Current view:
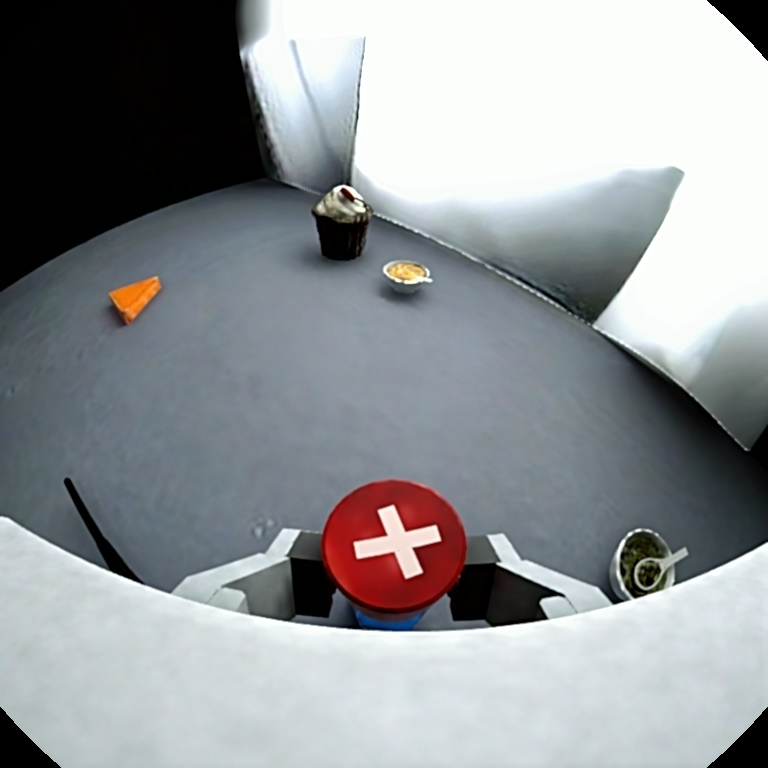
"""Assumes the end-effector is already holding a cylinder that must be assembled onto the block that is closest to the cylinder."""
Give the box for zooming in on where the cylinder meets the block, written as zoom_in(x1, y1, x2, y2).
zoom_in(320, 490, 480, 650)
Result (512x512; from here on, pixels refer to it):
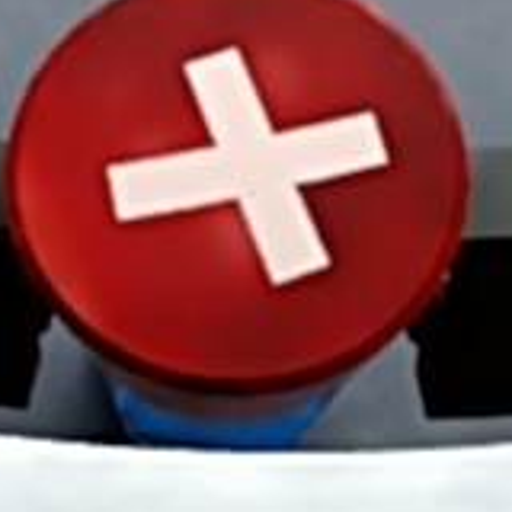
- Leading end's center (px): (230, 260)
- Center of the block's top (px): (229, 329)
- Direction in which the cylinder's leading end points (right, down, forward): [0.00, 0.68, 0.73]
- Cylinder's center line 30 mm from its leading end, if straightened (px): (268, 172)
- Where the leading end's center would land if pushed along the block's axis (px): (209, 308)
